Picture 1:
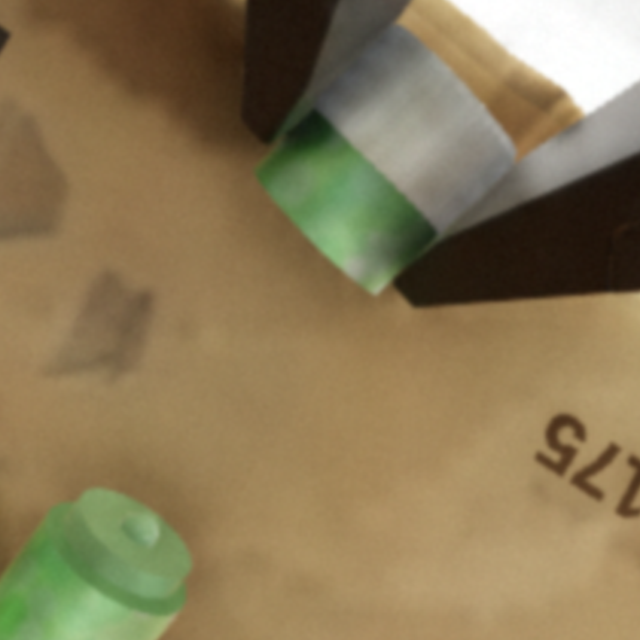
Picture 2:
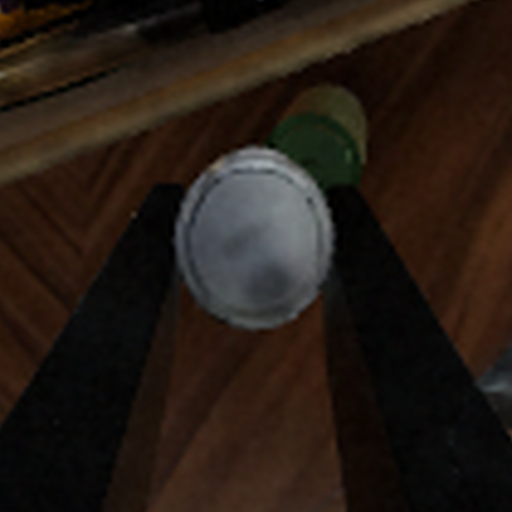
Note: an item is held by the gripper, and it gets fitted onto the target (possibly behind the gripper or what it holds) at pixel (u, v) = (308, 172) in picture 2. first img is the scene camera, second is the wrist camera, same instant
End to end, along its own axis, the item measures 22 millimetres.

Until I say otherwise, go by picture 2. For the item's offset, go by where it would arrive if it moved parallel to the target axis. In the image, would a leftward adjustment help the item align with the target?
No
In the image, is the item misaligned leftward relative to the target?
Yes
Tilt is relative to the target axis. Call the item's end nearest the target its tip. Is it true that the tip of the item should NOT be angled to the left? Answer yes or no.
yes
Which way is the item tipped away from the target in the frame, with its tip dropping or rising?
dropping
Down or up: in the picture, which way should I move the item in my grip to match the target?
down
